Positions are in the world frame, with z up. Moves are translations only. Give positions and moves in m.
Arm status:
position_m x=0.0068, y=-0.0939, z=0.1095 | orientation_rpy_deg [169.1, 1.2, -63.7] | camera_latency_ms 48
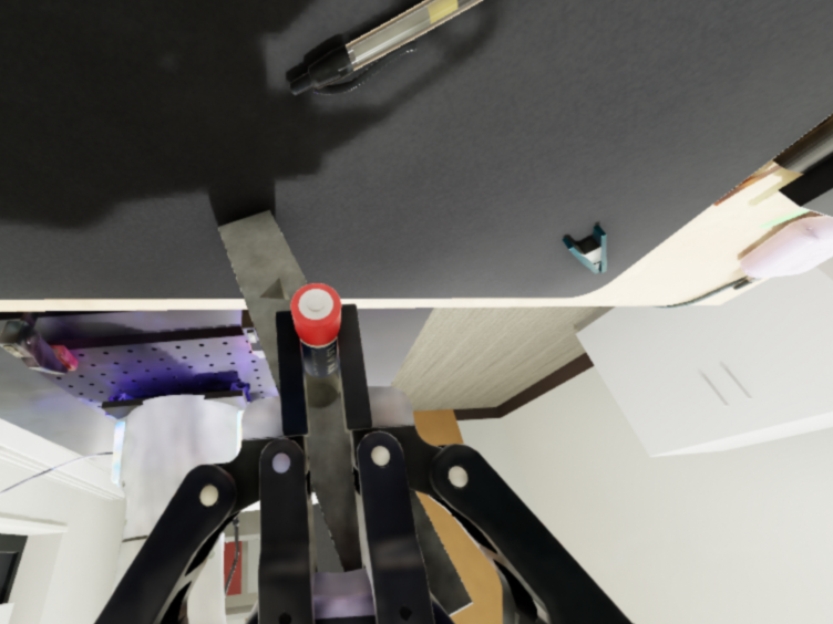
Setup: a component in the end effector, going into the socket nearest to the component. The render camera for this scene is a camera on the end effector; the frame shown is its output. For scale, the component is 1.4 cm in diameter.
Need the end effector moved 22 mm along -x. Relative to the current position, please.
x=-0.0220, y=0.0000, z=0.0000
